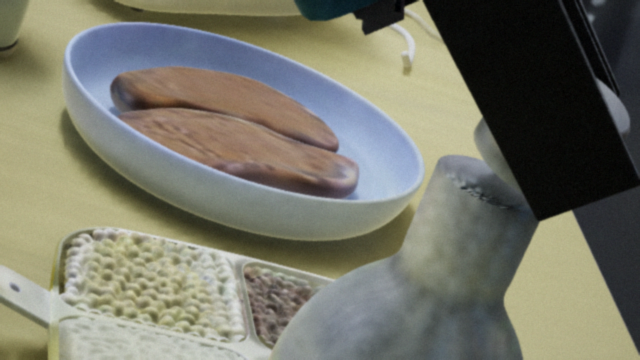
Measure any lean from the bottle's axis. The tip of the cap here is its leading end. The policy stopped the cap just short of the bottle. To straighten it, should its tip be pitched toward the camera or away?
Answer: Its tip should be pitched toward the camera.

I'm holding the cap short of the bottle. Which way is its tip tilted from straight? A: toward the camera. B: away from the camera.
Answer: B

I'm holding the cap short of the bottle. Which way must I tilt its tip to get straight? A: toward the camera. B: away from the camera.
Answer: A

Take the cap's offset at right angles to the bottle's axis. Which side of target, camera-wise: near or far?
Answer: Far.

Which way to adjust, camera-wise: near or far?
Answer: Near.

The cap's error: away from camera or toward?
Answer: Away from the camera.

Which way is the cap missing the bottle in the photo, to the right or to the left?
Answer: It's missing it to the right.

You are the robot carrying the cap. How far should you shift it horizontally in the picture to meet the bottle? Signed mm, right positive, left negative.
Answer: -5.3 mm

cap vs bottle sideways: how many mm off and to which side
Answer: 5.3 mm, right

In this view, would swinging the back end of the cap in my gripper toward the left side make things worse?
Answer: No

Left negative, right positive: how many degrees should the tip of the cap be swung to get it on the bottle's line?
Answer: 9.7°

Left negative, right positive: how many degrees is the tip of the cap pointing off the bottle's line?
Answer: -9.7°
